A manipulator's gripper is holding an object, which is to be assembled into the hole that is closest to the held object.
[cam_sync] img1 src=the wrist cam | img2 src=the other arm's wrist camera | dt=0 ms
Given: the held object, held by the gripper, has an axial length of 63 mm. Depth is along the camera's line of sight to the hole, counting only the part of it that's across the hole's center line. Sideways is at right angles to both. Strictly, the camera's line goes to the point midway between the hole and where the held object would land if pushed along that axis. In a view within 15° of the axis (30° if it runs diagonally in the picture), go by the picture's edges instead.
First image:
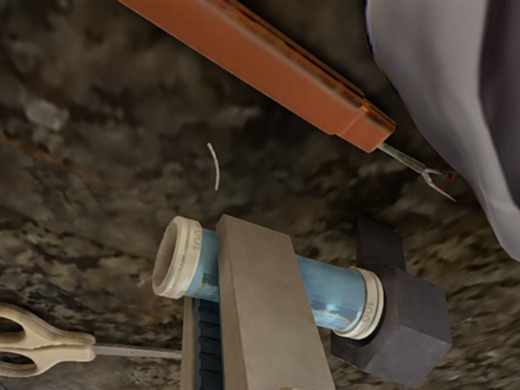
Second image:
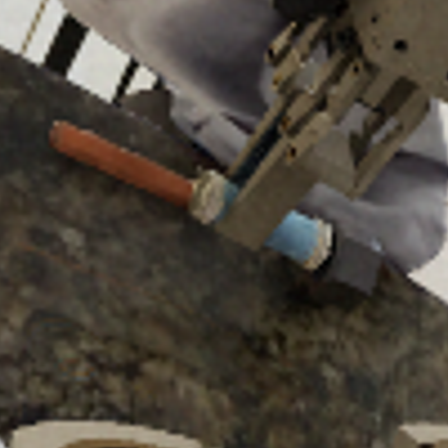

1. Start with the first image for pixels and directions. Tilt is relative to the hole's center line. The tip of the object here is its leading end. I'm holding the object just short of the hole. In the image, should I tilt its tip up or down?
Down
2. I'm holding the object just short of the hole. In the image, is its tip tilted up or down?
Up
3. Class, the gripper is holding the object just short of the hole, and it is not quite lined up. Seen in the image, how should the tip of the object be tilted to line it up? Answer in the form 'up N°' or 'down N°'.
down 6°
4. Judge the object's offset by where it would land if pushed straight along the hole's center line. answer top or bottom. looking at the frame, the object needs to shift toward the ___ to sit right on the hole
bottom
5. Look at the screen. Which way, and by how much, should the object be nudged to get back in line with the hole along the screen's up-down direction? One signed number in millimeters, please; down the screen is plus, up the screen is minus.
+2 mm
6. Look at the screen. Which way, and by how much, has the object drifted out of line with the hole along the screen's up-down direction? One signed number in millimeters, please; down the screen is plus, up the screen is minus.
-2 mm
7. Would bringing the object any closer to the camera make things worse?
Yes
